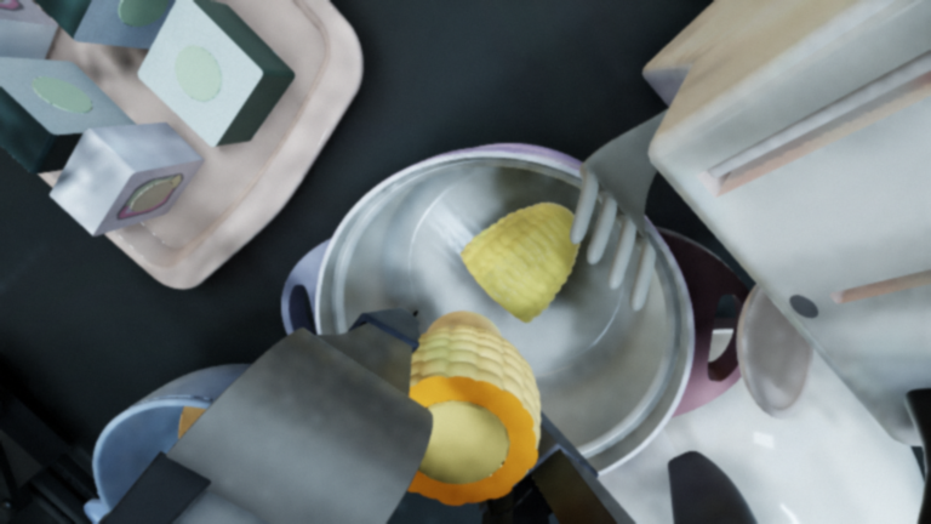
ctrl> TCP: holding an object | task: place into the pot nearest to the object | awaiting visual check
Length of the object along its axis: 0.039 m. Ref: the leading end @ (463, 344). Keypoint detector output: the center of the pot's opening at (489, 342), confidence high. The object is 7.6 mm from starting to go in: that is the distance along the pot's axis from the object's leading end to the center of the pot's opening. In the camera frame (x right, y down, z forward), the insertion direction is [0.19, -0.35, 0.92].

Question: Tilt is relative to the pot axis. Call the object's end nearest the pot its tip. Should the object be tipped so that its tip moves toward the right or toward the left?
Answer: Its tip should move toward the right.
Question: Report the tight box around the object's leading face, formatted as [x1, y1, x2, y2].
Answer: [423, 309, 503, 378]
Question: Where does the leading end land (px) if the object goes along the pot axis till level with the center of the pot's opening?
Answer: (468, 331)
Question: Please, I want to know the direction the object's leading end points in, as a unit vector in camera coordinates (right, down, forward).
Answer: [0.03, -0.37, 0.93]
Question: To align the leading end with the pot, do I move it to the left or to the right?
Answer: Right
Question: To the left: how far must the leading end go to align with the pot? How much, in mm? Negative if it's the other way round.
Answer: -7
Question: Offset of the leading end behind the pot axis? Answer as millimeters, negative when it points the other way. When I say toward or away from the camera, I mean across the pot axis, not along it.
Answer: -1
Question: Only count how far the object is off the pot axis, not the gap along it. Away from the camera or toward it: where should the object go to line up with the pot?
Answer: Away from it
